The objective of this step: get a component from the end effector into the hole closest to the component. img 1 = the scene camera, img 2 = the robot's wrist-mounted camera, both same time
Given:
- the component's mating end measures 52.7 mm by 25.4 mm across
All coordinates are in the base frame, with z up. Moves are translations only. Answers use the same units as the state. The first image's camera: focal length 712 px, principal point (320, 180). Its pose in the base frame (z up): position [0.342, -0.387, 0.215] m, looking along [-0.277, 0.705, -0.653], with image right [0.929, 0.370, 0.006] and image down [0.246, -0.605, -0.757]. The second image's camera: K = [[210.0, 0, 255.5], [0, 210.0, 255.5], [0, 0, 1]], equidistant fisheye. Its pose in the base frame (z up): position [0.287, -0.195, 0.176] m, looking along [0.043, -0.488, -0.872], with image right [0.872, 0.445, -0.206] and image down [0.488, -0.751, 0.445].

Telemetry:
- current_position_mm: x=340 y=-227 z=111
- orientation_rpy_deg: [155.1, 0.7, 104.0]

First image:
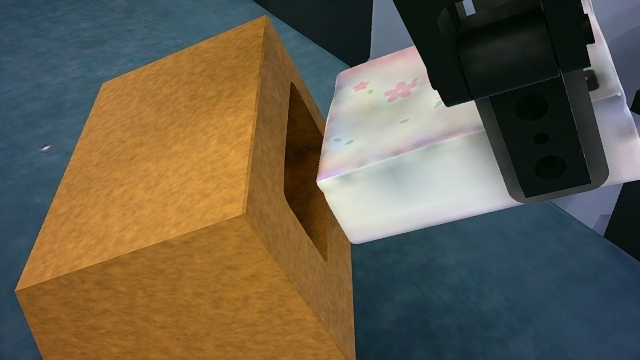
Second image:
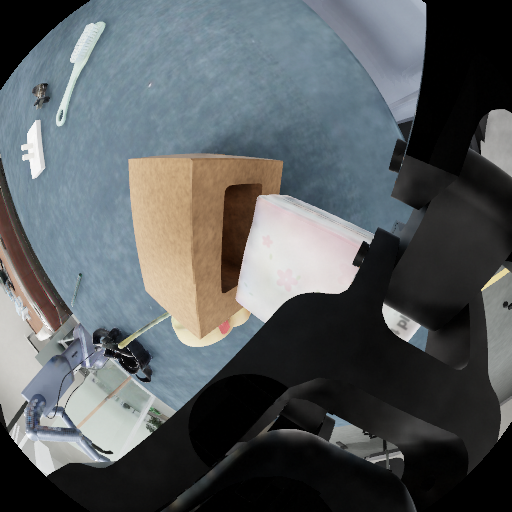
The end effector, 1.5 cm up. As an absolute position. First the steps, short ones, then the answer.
Now at x=340 y=-227 z=111
Move by x=0 y=0 z=15
x: 340 + 0 = 340
y: -227 + 0 = -227
z: 111 + 15 = 126
Answer: x=340 y=-227 z=126
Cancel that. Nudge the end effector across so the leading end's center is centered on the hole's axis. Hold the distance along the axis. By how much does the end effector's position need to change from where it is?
x=0 y=0 z=0
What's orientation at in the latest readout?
[155.1, 0.7, 104.0]
